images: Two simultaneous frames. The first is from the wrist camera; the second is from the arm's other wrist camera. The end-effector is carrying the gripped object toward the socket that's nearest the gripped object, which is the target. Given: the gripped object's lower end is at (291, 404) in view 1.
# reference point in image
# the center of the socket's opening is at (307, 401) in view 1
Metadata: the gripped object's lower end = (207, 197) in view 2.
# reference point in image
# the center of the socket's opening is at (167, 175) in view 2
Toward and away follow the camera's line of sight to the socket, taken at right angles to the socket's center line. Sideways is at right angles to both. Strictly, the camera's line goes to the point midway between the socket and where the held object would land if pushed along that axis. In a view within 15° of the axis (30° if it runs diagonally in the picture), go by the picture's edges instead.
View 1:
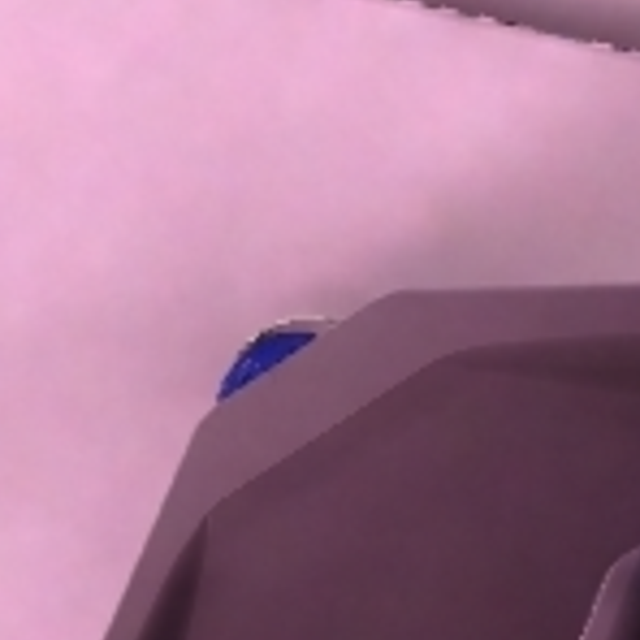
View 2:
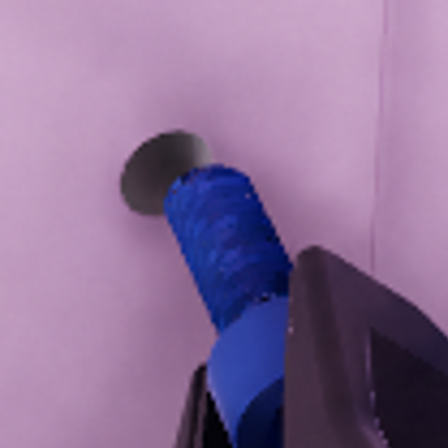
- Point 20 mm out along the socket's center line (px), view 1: (361, 480)
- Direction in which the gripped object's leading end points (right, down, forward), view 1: [-0.24, -0.14, 0.96]
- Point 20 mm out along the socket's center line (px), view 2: (261, 297)
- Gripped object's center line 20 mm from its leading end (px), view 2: (279, 349)
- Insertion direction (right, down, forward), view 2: [-0.44, -0.56, 0.71]
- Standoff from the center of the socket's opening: 7 mm
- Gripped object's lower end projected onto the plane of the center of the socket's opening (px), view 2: (175, 155)
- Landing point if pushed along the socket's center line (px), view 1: (275, 380)
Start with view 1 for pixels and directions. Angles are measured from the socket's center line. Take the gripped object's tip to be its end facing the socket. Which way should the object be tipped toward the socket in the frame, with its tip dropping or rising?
dropping
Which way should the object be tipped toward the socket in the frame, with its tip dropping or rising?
dropping
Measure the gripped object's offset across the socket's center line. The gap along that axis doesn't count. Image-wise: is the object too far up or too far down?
Too far up
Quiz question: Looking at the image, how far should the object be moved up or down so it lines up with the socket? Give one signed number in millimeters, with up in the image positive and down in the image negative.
-1 mm
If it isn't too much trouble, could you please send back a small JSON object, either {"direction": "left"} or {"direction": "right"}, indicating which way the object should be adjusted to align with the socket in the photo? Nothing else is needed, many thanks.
{"direction": "right"}
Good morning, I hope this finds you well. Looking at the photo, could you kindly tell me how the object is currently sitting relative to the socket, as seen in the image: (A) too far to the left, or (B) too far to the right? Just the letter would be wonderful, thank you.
A
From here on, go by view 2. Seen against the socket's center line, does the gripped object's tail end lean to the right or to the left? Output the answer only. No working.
Left
